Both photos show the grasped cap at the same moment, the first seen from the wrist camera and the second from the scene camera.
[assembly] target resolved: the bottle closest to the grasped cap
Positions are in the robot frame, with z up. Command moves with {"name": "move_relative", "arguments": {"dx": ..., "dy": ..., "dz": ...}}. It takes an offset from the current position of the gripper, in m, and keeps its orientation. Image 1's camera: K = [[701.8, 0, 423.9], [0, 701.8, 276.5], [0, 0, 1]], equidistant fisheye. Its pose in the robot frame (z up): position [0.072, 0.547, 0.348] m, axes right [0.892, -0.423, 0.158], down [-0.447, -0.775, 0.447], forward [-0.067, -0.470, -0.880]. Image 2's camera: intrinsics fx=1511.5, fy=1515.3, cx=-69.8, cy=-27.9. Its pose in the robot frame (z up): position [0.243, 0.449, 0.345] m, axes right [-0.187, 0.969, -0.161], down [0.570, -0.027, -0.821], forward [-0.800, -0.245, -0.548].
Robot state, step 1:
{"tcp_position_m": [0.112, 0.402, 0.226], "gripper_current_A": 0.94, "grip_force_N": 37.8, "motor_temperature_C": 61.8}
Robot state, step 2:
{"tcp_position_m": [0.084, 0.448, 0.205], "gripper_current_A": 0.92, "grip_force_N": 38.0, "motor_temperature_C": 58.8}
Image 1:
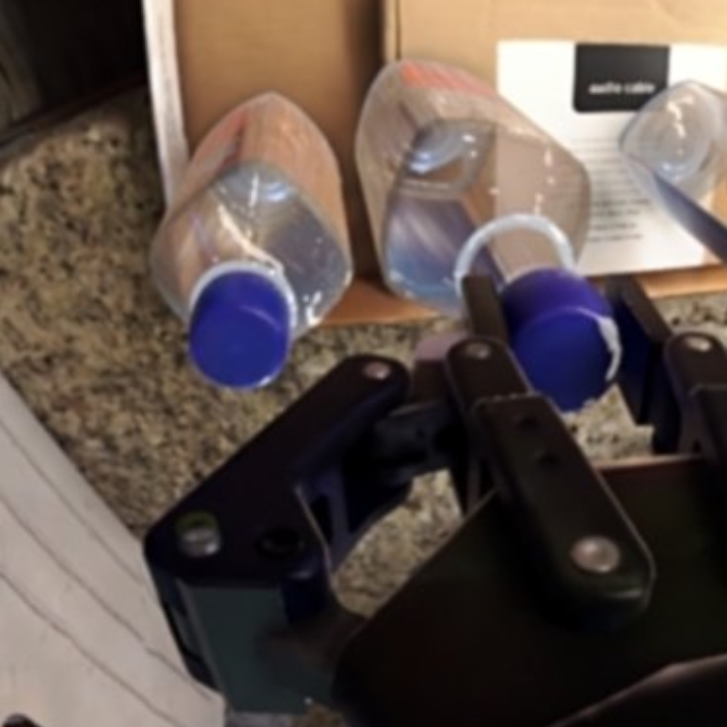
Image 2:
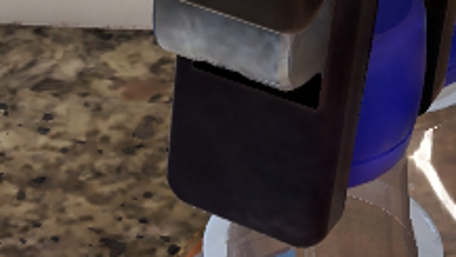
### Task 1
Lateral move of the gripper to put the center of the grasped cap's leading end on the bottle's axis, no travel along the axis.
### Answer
{"name": "move_relative", "arguments": {"dx": 0.000, "dy": 0.003, "dz": 0.000}}
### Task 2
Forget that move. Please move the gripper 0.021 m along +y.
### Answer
{"name": "move_relative", "arguments": {"dx": 0.000, "dy": 0.021, "dz": 0.000}}
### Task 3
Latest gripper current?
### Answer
0.92 A
